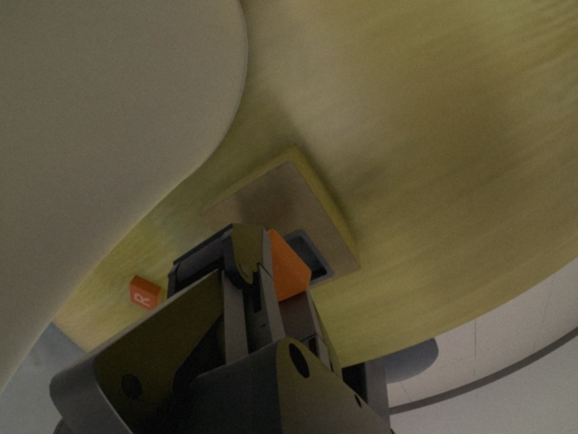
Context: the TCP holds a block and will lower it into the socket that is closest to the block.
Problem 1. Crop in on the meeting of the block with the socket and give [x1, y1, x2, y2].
[140, 100, 370, 330]
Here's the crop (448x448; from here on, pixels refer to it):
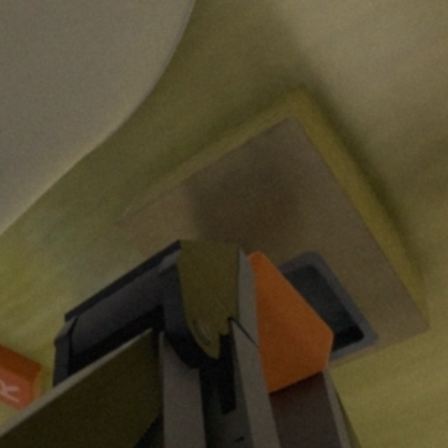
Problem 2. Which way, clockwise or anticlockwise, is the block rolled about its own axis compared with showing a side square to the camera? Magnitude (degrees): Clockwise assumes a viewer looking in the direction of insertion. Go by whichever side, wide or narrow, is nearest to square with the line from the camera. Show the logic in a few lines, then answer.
Across its leading end, its midline runs from x=216, y=274 to x=291, y=354
Square to the camera, that would run from x=201, y=293 to x=309, y=337
So it's rolled about 31° clockwise
Answer: 31° clockwise
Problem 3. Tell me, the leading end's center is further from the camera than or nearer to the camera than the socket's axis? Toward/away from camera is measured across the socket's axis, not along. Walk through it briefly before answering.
Leading end at x=255, y=316, socket at x=294, y=322
Gap along the axis ≈ 20.2 mm
Pushed straight in, it lands at x=265, y=272
Its miss has a component of 43.8 px nearer to the camera
Scale that way ≈ 2.58 px/mm
Offset = 43.8 / 2.58 = 17.0 mm
Answer: Nearer
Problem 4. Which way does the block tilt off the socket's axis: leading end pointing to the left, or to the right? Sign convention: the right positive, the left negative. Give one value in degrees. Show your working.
Leading end at x=255, y=316
10 mm back along its center line: x=245, y=340
If it were straight, that would be at x=249, y=341
The difference has a component of 4.0 px to the left
At about 4.01 px/mm, that's 4.0 / 4.01 = 1.0 mm
Its tail end leans asin(1.0 / 10) = 6° that way, so its leading end points to the right
Answer: +6
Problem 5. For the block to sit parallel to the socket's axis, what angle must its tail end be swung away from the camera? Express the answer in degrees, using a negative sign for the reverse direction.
0
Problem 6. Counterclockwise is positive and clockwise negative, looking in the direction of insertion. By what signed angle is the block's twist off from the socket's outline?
+7°
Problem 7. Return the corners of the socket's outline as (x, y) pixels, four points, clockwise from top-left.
x=220, y=304, x=311, y=261, x=367, y=338, x=279, y=372
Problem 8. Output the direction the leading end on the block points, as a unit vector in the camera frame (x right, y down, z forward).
[0.20, -0.47, 0.86]
